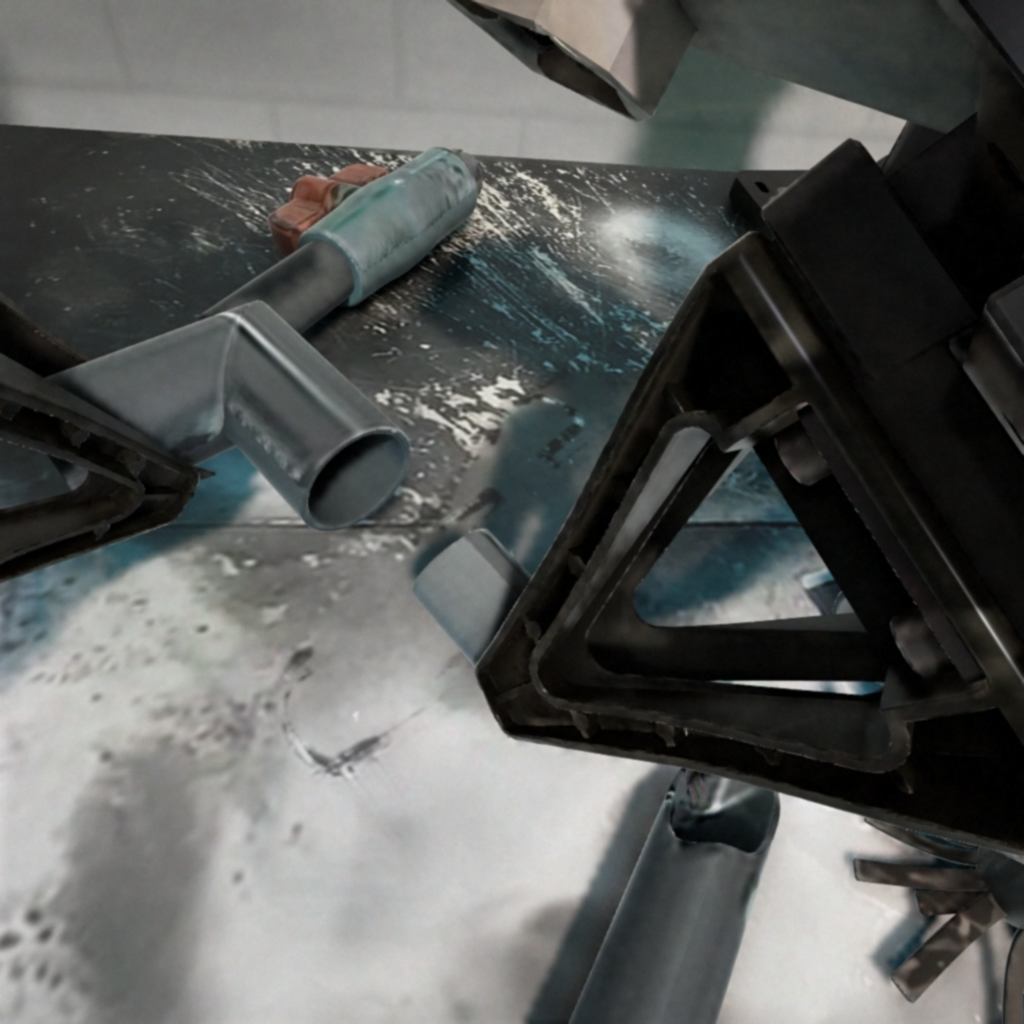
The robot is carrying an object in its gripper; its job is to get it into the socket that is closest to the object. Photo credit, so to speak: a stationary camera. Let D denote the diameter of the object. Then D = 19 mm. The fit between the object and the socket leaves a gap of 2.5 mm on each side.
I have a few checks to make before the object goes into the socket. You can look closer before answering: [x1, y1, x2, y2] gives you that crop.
[210, 320, 580, 690]
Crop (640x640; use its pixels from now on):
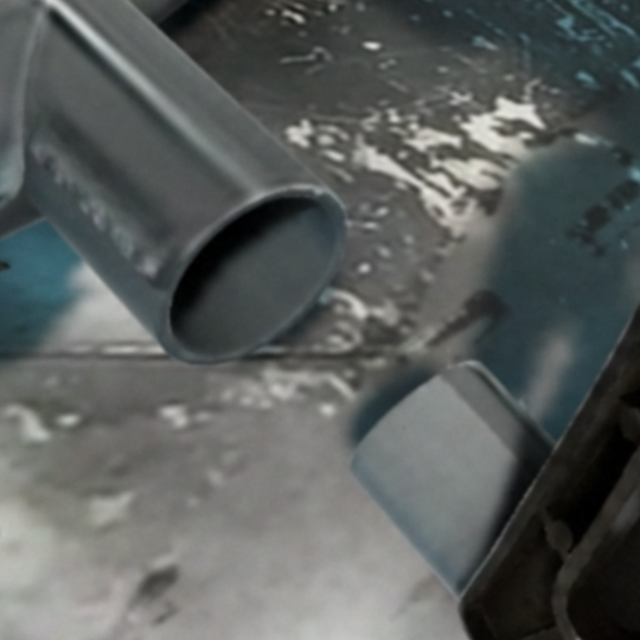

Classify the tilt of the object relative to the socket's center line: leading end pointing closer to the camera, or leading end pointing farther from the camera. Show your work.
If it were straight, the object would be seen about 67° from end-on
It's seen about 73° from end-on
Its tail end leans 73 - 67 = 6° farther from the camera, so its leading end points closer to the camera
Final answer: closer

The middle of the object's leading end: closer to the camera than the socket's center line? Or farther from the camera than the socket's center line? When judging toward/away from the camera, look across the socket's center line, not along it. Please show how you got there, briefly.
Leading end at (414, 416), socket at (258, 279)
Gap along the axis ≈ 27.4 mm
Pushed straight in, it lands at (267, 266)
Its miss has a component of 2.9 px closer to the camera
Scale that way ≈ 4.63 px/mm
Offset = 2.9 / 4.63 = 0.6 mm
Final answer: closer
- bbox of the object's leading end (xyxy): [346, 355, 478, 475]
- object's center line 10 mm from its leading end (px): (472, 481)
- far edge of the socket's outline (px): (295, 316)
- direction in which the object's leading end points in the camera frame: [-0.67, -0.69, 0.28]
